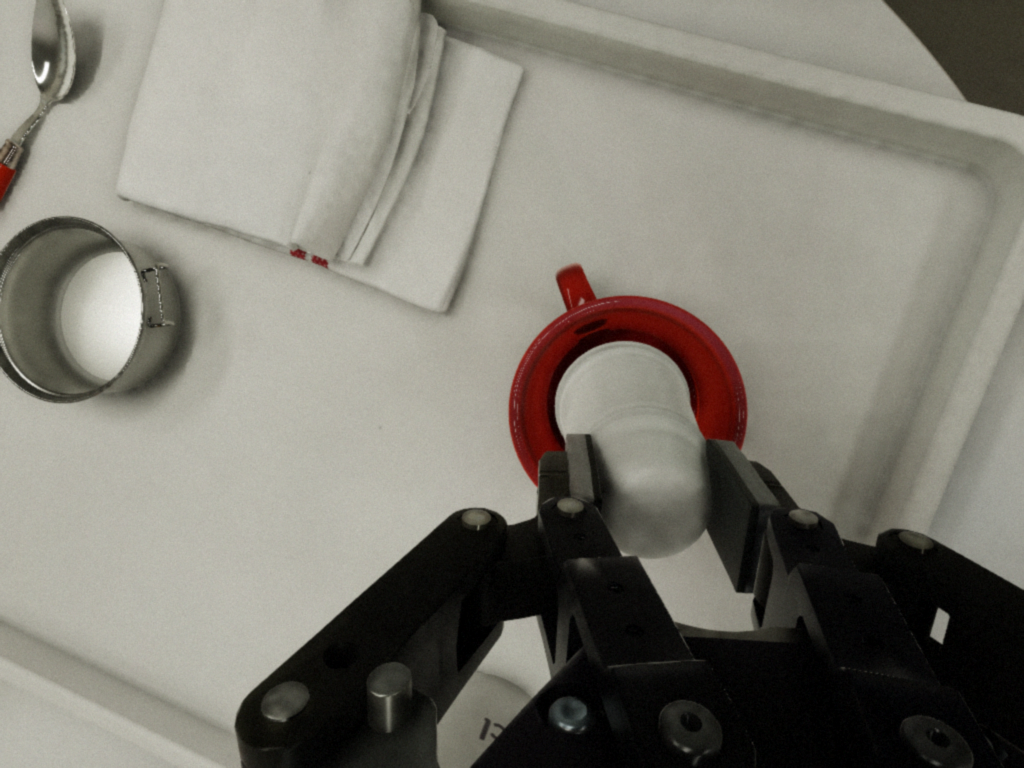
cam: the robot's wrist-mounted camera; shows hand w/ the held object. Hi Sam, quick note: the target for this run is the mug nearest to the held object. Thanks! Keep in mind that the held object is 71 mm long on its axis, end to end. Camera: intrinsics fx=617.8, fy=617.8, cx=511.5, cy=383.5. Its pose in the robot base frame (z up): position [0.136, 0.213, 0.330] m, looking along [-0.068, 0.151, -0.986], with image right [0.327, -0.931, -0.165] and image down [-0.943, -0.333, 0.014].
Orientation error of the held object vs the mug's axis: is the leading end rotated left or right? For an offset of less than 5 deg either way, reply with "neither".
Left

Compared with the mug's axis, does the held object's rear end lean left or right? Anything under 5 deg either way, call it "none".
Right

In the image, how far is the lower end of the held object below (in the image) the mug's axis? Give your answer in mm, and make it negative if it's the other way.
-5

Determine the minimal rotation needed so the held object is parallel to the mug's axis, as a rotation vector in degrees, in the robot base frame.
[-13, 16, 0]

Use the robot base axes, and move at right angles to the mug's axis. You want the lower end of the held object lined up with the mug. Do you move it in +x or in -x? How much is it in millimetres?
-x, 4 mm

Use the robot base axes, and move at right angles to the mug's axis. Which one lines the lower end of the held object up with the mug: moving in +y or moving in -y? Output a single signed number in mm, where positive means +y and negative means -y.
-3

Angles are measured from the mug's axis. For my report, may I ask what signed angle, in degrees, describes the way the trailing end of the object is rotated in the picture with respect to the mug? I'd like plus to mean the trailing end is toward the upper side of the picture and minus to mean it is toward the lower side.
-19.3°

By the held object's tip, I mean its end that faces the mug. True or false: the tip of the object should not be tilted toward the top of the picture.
True

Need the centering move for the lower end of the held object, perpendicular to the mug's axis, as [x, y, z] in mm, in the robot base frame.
[-3.8, -3.2, 0.0]

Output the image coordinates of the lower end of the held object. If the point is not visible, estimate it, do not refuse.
x=621, y=404

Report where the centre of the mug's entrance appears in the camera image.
x=625, y=413

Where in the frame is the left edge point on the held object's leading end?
x=554, y=406

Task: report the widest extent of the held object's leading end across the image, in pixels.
135 px

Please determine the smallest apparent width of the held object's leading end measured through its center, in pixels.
122 px

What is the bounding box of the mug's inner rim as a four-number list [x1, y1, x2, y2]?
[520, 308, 735, 517]

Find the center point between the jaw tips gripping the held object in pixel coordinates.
x=641, y=469

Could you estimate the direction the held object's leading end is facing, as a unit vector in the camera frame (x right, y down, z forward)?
[0.04, -0.34, 0.94]

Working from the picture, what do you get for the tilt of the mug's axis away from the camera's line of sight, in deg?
3.5 deg

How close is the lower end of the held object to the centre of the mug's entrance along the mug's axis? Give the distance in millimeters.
Unclear when looking along the axis: probably 12 to 38 mm. A look from the side would settle it.

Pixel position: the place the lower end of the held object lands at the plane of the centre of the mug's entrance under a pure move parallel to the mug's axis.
x=620, y=401
